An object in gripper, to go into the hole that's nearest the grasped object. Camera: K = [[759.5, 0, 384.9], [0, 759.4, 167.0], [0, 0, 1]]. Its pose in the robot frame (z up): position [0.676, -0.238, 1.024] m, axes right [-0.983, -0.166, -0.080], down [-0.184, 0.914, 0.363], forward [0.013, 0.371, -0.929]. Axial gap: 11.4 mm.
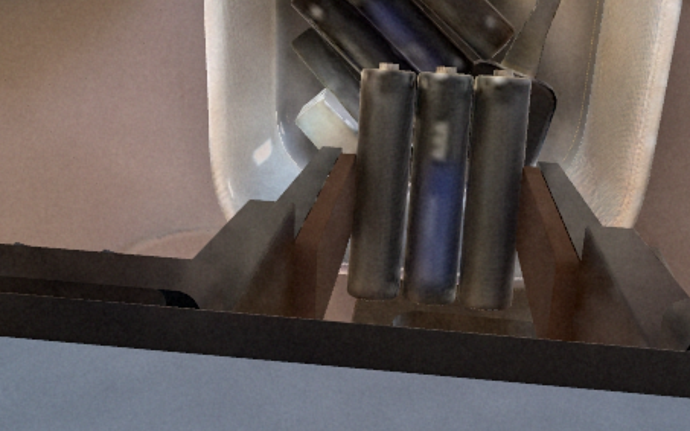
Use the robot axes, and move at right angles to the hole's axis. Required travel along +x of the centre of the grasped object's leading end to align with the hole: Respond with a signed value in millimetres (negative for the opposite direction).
-9.7
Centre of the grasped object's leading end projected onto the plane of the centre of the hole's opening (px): (424, 349)

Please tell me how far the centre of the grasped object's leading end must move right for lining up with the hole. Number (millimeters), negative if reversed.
9.3

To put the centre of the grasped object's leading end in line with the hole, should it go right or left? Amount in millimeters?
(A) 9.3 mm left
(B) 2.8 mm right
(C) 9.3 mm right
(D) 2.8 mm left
C

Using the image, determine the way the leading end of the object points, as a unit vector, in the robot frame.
[-0.11, 0.96, 0.24]

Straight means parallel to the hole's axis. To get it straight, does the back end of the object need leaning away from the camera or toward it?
Toward the camera

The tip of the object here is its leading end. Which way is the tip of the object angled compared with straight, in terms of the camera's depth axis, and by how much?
Toward the camera, 14°

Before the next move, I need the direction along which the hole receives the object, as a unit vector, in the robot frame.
[-0.12, 0.99, 0.00]

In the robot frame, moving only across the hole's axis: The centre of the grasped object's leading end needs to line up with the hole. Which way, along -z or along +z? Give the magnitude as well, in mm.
-z, 8.5 mm

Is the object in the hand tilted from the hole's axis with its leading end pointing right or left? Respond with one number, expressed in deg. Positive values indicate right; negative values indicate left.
1
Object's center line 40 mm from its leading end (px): (444, 90)
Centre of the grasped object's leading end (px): (428, 300)
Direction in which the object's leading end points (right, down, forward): [-0.07, 0.99, 0.13]

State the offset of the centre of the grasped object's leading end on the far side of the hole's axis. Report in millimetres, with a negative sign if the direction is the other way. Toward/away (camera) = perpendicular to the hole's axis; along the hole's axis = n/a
-9.0

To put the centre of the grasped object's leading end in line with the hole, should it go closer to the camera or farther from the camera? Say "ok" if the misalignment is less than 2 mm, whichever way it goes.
Farther
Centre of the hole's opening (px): (472, 330)
